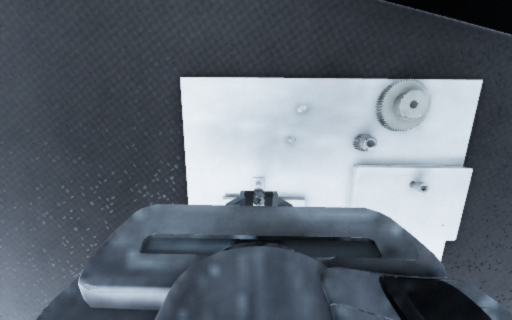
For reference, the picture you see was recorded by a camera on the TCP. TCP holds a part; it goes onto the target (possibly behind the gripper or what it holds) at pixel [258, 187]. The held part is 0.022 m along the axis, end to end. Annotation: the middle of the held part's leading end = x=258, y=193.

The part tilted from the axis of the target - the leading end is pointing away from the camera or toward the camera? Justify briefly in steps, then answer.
If it were straight, the part would be seen about 21° from end-on
It's seen about 36° from end-on
Its back end leans 36 - 21 = 15° away from the camera, so its leading end points toward the camera
So: Toward
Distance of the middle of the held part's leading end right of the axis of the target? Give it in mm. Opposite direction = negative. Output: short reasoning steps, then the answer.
Leading end at x=258, y=193, target at x=258, y=187
Gap along the axis ≈ 19.3 mm
Pushed straight on, it lands at x=258, y=187
Its miss has a component of 0.2 px right
Scale that way ≈ 0.76 px/mm
Offset = 0.2 / 0.76 = 0.3 mm
So: 0.3
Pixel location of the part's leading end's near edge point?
x=258, y=188
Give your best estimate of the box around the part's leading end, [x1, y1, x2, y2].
[252, 188, 264, 198]
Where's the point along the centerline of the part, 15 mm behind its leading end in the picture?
x=258, y=201
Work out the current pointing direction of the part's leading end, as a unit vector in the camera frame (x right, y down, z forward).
[0.02, -0.43, 0.90]
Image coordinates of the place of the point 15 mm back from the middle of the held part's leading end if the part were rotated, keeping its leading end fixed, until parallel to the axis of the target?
x=258, y=198
